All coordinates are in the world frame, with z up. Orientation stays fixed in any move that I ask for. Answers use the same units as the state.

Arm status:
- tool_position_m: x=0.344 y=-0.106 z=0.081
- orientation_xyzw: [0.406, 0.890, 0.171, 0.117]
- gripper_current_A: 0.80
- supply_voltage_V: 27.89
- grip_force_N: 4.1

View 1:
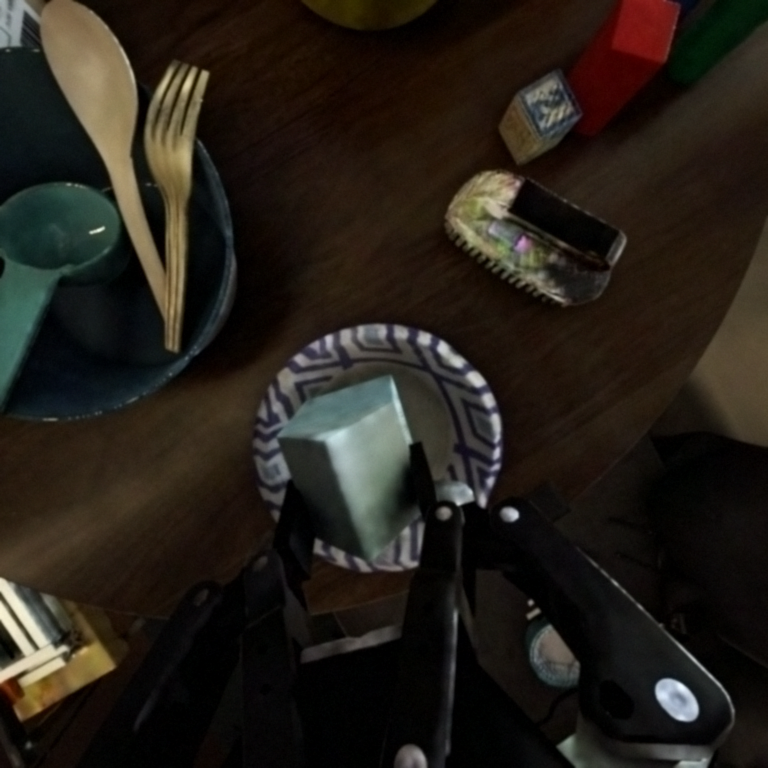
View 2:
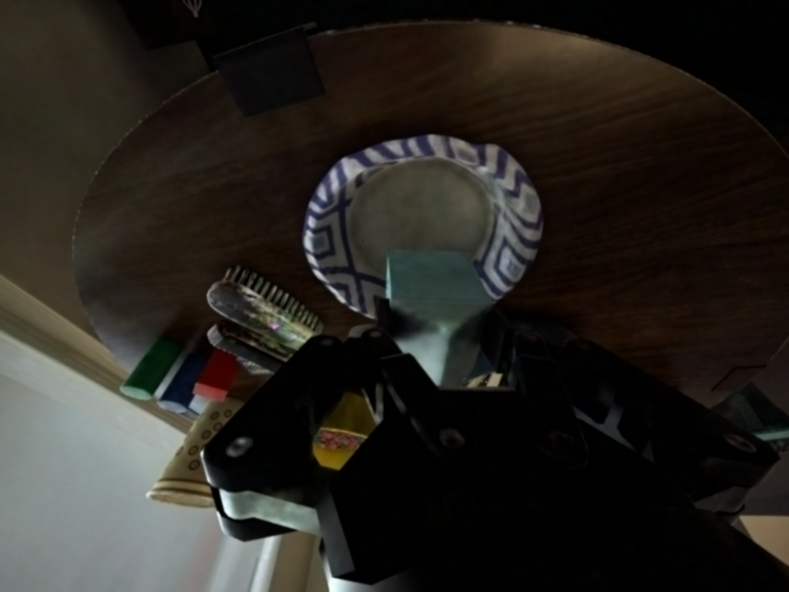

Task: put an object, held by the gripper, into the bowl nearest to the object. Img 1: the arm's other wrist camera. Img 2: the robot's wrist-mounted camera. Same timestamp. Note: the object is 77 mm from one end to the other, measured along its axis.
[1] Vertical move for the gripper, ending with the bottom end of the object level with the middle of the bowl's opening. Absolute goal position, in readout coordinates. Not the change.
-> x=0.344 y=-0.106 z=0.075
